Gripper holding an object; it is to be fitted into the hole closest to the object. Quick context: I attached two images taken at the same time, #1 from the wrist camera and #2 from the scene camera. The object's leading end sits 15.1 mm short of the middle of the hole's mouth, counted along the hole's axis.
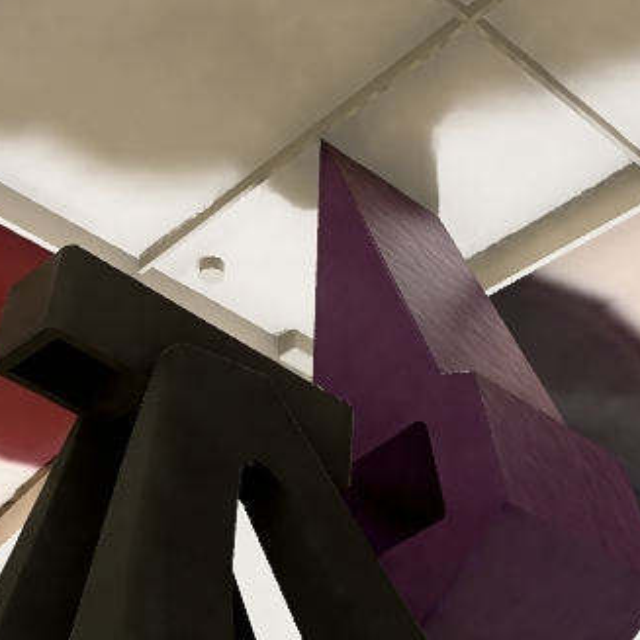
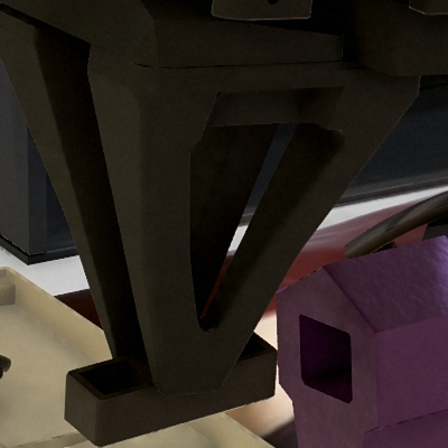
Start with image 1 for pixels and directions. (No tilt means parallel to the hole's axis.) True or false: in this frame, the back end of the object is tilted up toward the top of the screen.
True

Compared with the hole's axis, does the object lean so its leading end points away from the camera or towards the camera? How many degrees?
0 degrees

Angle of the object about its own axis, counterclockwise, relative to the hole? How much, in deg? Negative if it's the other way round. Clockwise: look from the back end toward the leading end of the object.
-12

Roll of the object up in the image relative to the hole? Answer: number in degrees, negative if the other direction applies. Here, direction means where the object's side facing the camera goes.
-12

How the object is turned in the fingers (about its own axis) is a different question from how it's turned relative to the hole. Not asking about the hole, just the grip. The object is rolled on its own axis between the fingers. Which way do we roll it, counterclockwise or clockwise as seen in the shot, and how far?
Counterclockwise, 8°

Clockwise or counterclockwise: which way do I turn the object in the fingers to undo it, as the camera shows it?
counterclockwise

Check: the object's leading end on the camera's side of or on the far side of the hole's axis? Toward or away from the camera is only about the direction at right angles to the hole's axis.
Camera's side
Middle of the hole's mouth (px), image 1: [384, 495]
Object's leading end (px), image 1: [316, 461]
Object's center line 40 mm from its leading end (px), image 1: [56, 318]
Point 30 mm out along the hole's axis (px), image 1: [212, 408]
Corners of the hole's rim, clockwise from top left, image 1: [330, 477], [424, 415], [447, 516], [343, 575]
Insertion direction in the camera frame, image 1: [0.79, 0.45, 0.41]
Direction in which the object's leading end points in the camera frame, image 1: [0.78, 0.48, 0.40]
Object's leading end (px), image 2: [260, 360]
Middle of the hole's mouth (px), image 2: [325, 359]
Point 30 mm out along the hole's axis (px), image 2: [207, 390]
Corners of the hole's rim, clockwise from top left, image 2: [299, 313], [350, 334], [352, 405], [301, 383]
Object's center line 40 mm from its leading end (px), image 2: [97, 406]
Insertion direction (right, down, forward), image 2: [0.83, -0.19, 0.52]
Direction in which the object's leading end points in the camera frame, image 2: [0.84, -0.21, 0.50]
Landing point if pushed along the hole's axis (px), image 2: [318, 344]
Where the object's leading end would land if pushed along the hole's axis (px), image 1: [400, 503]
